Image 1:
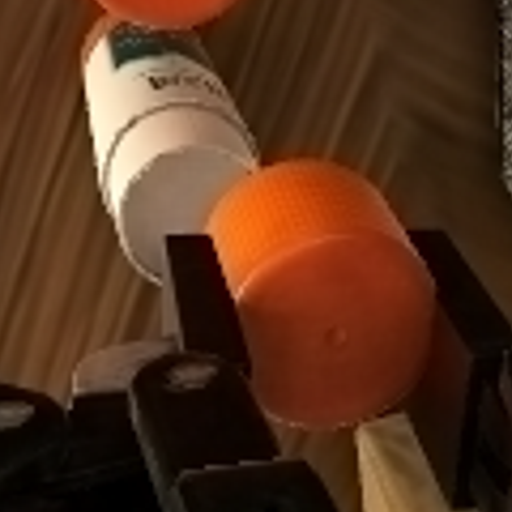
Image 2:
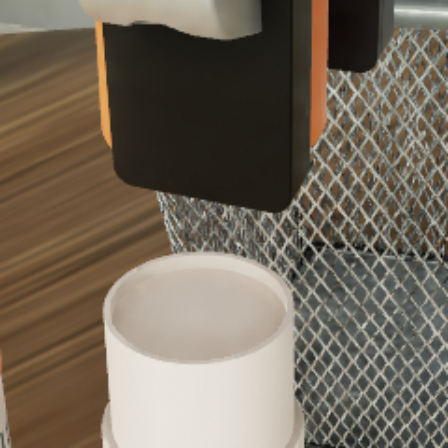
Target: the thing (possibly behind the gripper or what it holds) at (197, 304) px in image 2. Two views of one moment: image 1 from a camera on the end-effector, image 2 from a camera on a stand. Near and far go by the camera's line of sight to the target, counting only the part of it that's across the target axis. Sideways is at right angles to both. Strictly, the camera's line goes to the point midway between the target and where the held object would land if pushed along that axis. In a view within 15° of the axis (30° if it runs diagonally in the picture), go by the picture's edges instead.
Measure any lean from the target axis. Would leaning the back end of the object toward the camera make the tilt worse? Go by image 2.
Yes

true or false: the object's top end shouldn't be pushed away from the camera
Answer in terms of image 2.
false

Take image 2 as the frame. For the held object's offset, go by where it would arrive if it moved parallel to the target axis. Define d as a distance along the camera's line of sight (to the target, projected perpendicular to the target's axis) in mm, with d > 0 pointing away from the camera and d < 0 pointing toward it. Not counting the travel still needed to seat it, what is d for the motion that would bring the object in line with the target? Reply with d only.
-12

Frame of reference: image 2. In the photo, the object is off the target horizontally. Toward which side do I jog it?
The left side
